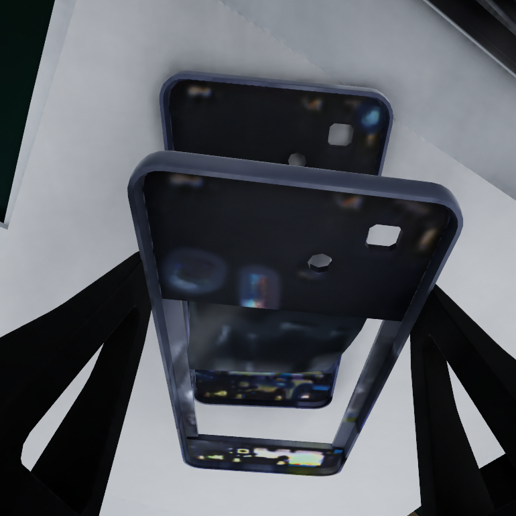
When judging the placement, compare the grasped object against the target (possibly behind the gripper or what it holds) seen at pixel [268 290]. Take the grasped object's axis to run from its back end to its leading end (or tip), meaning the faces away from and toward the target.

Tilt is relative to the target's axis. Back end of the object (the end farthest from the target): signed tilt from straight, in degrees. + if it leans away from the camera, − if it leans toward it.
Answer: 8°
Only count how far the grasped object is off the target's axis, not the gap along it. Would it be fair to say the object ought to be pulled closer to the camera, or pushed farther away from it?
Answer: pulled
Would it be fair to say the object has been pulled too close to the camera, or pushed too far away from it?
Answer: pushed
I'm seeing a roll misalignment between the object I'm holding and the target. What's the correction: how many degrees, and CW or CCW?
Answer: 2° CCW
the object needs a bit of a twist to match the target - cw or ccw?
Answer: ccw
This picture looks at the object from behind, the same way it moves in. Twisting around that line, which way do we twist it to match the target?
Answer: Counterclockwise.
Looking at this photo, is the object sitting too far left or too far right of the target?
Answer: It's sitting too far right.
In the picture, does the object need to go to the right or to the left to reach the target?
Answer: It needs to go to the left.
